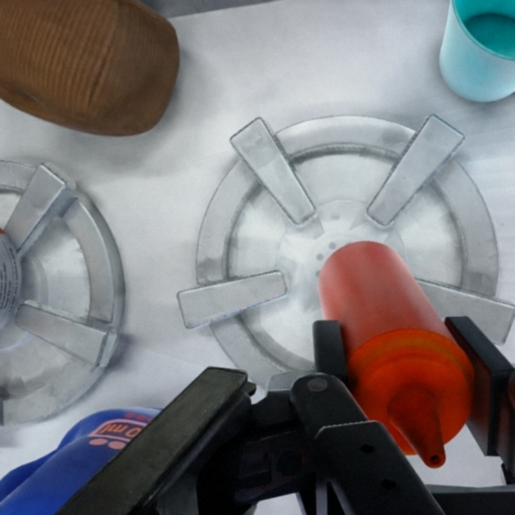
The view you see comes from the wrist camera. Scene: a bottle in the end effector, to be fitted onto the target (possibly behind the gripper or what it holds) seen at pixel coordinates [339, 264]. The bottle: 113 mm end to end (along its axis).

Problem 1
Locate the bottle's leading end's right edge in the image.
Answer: (408, 281)
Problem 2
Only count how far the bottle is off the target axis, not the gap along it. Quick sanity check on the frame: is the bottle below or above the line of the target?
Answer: Below
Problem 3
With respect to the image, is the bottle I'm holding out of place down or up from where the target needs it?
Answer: down
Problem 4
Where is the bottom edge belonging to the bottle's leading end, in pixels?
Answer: (361, 324)
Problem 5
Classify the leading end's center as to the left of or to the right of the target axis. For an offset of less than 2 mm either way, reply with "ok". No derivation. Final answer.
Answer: right
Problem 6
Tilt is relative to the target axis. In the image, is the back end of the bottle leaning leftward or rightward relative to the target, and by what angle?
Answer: Rightward, 7.0°
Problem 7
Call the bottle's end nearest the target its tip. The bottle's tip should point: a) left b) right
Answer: b
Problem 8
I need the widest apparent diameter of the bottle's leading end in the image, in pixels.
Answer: 91 px
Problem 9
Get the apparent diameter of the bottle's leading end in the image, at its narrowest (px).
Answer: 84 px
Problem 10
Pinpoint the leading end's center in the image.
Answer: (362, 283)
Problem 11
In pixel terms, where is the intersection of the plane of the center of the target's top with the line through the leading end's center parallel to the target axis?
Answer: (362, 281)
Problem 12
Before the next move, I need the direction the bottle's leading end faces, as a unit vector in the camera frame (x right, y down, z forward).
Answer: [0.05, -0.28, 0.96]
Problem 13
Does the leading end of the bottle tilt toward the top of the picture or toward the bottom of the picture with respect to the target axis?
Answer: up
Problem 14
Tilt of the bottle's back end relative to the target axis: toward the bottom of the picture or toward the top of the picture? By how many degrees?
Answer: down, 16.3°
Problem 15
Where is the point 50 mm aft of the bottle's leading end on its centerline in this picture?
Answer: (383, 335)
